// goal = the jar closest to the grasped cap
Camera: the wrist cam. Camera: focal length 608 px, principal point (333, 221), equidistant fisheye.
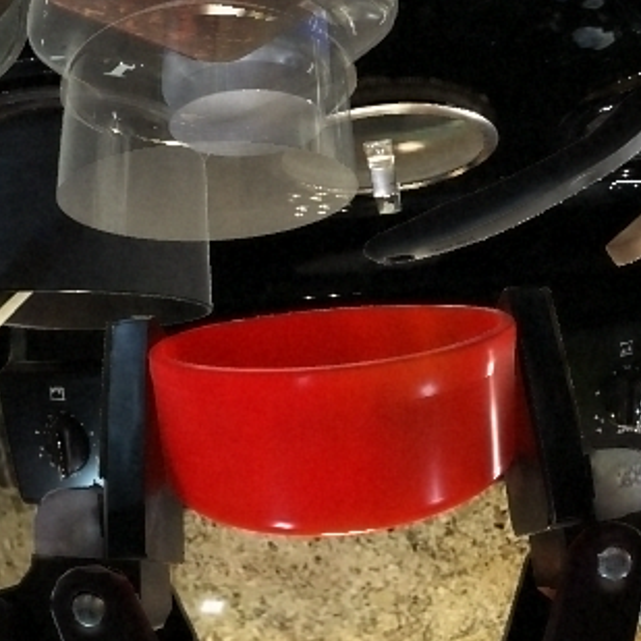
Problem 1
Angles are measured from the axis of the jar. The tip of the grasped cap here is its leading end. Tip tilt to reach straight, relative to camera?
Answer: 15° away from the camera.

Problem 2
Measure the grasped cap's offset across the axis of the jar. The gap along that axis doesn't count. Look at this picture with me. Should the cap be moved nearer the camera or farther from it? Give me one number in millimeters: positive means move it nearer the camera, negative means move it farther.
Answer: -3 mm

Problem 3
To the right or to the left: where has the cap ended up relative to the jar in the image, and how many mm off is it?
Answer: To the right, 18 mm

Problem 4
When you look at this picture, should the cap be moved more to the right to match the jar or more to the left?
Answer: left

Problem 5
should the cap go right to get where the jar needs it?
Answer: no
